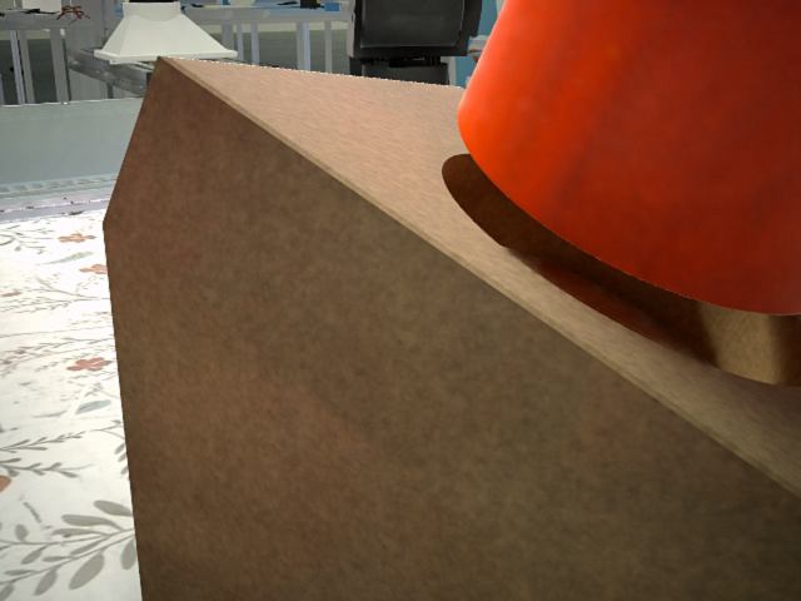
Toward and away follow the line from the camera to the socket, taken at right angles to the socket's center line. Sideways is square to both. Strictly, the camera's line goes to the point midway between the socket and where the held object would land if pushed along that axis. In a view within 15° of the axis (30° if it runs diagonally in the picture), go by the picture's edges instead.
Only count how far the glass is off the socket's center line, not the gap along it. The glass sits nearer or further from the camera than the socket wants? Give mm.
Further, 4 mm.
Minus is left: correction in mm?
4 mm
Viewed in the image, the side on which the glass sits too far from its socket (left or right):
Left
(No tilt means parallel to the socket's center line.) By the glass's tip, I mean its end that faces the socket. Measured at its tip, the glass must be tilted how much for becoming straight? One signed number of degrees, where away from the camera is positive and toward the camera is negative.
-11°
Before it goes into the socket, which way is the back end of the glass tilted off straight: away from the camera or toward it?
The back end is tilted 11° toward the camera.
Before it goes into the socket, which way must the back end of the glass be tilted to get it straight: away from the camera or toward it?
The back end must be tilted 11° away from the camera.
